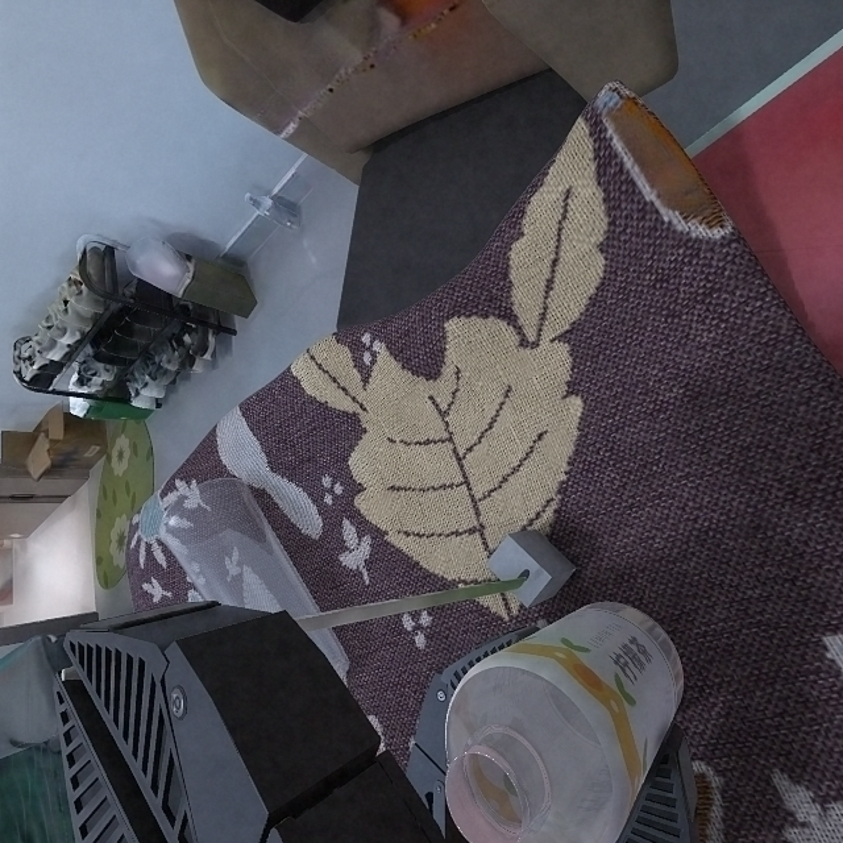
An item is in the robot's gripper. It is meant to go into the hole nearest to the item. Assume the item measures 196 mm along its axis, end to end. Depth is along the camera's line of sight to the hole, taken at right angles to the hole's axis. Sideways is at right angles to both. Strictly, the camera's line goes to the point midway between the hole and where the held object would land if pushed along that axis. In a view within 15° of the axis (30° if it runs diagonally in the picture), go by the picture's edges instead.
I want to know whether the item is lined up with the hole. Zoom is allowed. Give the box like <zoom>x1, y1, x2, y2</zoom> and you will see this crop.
<zoom>450, 520, 590, 660</zoom>
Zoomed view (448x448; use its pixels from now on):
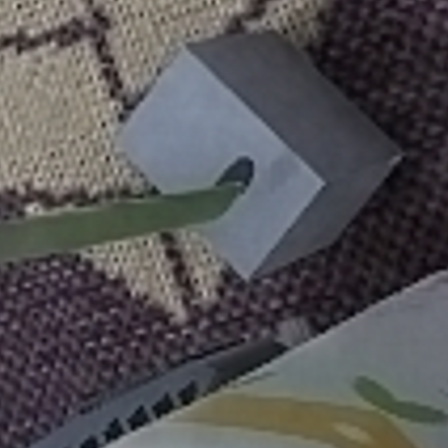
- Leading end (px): x=228, y=202
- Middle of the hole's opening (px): x=232, y=183
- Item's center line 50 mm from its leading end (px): x=34, y=240
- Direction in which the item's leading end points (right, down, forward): [0.69, 0.13, 0.72]
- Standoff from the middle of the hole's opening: 9 mm
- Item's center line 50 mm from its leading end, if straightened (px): x=71, y=258
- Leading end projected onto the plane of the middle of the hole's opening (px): x=252, y=193
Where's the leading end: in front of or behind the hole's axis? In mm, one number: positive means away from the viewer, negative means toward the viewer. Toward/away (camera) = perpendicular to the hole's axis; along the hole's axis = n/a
-3
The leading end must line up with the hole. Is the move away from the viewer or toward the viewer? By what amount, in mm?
Away, 3 mm
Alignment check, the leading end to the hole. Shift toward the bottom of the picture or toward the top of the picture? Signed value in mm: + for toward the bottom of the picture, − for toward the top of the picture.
-2
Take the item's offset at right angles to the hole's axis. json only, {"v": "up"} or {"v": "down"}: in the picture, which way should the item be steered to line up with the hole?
{"v": "up"}
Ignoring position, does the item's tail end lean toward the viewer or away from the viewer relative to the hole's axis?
Away
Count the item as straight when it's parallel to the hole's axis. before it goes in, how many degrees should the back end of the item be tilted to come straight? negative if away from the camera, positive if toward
+6°
